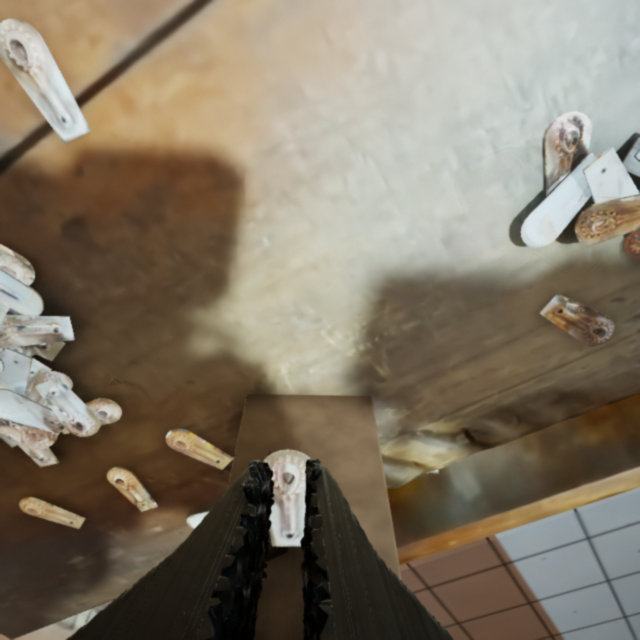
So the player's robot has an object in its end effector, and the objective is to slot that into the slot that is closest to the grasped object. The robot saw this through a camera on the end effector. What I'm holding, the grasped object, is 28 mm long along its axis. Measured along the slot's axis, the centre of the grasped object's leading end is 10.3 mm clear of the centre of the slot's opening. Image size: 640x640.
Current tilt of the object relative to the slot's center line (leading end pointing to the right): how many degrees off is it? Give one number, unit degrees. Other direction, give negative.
0

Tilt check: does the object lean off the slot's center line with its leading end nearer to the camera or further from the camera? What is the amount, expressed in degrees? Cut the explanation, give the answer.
6° nearer

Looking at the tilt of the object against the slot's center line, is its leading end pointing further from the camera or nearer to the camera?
Nearer

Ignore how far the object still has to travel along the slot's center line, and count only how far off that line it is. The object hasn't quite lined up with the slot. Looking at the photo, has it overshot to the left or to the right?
It has overshot to the right.

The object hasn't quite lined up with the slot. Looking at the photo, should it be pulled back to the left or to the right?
It should be pulled back to the left.

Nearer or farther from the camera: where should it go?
farther

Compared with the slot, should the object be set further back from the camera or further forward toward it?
Further back
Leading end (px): (290,545)
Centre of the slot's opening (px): (259,553)
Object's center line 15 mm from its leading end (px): (288,497)
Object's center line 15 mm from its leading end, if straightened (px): (289,503)
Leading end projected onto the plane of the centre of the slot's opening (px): (290,570)
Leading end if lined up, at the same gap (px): (257,528)
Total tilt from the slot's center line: 6°
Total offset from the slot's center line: 9.1 mm
